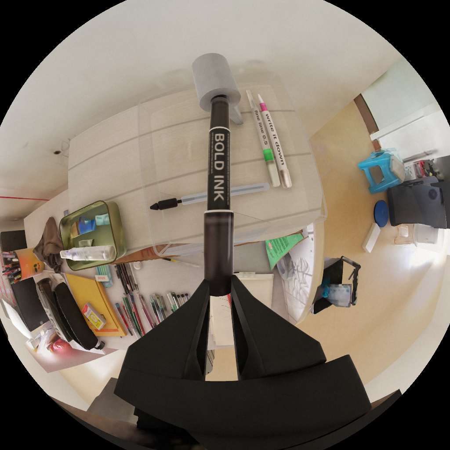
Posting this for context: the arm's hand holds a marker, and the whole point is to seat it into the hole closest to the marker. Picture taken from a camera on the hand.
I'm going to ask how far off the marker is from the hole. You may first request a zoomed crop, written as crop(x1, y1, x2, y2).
crop(160, 60, 260, 160)
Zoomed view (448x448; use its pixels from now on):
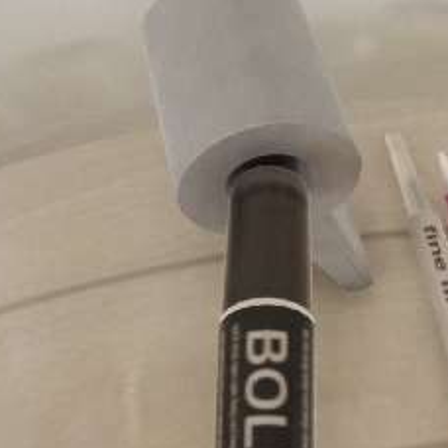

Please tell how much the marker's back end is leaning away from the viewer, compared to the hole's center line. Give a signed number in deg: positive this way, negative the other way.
-5

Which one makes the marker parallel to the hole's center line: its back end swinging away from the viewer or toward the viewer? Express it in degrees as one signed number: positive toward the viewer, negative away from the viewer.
-5

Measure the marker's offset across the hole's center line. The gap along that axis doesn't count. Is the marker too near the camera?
Yes

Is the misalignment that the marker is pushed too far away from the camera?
No

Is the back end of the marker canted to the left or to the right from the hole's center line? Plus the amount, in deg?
11° left

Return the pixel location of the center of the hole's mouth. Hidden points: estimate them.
(270, 184)

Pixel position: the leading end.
(271, 184)

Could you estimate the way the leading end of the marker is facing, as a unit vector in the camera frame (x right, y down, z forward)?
[0.00, -1.00, 0.02]

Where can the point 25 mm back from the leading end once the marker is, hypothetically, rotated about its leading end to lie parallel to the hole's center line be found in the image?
(300, 290)

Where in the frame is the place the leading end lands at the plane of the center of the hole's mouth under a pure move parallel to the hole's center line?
(266, 166)
